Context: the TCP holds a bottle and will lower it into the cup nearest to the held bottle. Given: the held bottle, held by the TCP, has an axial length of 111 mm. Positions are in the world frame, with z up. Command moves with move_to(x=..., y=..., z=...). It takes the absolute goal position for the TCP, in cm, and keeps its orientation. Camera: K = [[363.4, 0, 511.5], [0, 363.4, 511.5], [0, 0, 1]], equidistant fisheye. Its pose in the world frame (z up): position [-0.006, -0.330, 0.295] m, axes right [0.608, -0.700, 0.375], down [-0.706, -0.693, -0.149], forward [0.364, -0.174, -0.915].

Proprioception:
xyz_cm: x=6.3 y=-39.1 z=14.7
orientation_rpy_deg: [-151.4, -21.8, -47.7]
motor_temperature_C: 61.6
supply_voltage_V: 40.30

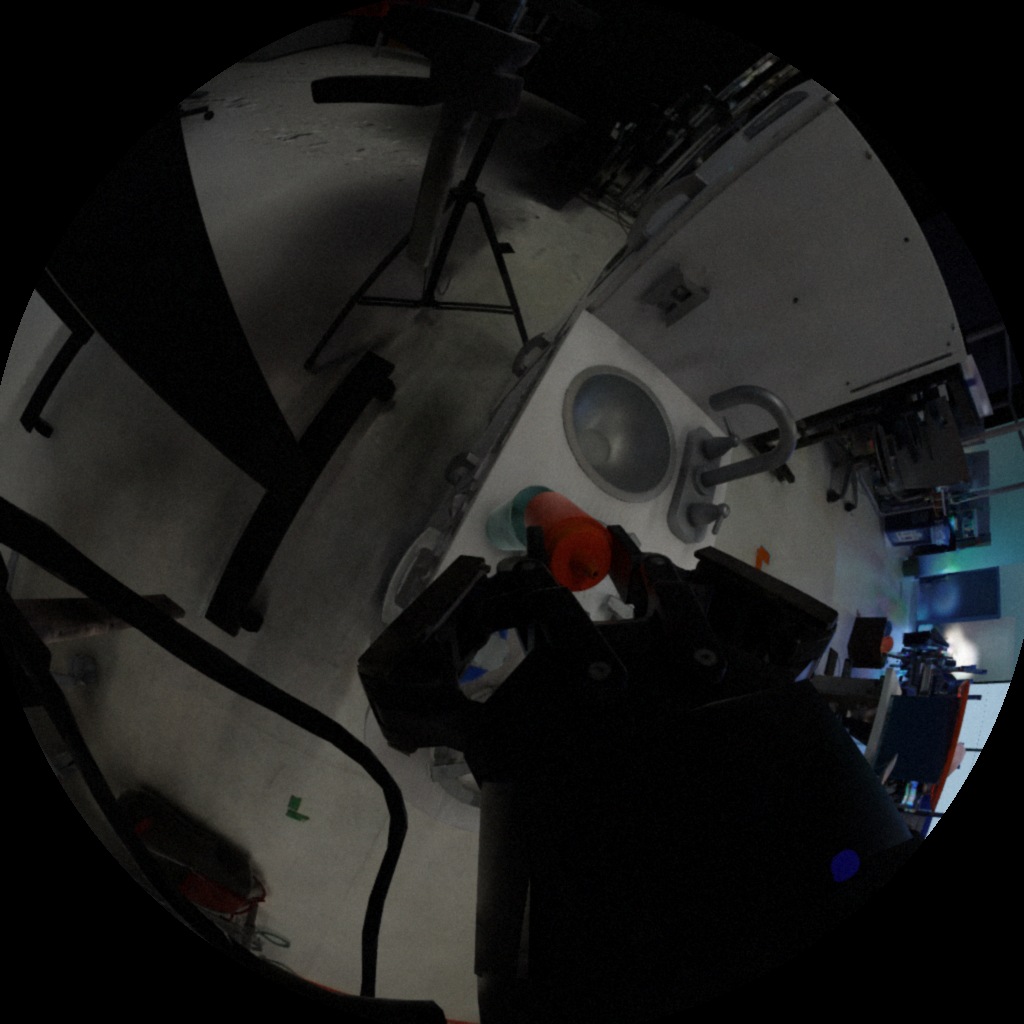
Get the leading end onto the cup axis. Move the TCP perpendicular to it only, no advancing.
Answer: move_to(x=6.5, y=-39.1, z=14.7)
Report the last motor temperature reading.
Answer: 61.6 C
